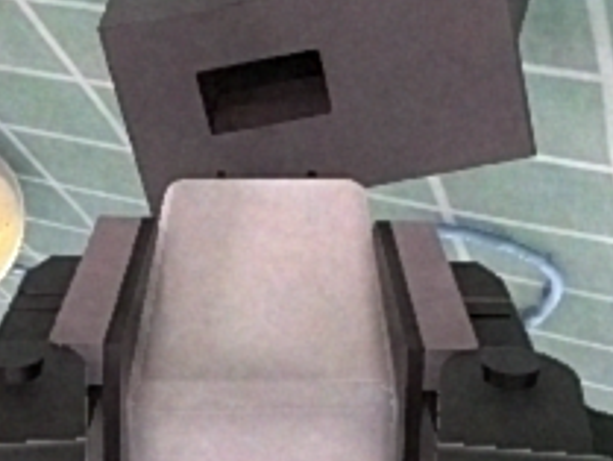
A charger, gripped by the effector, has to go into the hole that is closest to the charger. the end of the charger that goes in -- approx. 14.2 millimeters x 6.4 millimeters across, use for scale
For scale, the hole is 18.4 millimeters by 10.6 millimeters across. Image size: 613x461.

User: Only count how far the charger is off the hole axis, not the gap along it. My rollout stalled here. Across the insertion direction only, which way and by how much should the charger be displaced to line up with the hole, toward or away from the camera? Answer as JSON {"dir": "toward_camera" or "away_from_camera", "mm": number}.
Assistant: {"dir": "toward_camera", "mm": 10}
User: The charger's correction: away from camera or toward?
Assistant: Toward the camera.
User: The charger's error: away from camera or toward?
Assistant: Away from the camera.
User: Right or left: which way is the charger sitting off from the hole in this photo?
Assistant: right
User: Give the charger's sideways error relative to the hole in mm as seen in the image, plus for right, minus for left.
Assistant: +1 mm
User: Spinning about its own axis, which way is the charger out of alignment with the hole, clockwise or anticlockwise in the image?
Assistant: It's out clockwise.
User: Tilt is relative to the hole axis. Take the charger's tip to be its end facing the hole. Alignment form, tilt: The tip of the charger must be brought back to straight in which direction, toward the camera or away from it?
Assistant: The tip must be brought back 5° toward the camera.
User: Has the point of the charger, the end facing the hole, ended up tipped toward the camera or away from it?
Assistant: Away from it
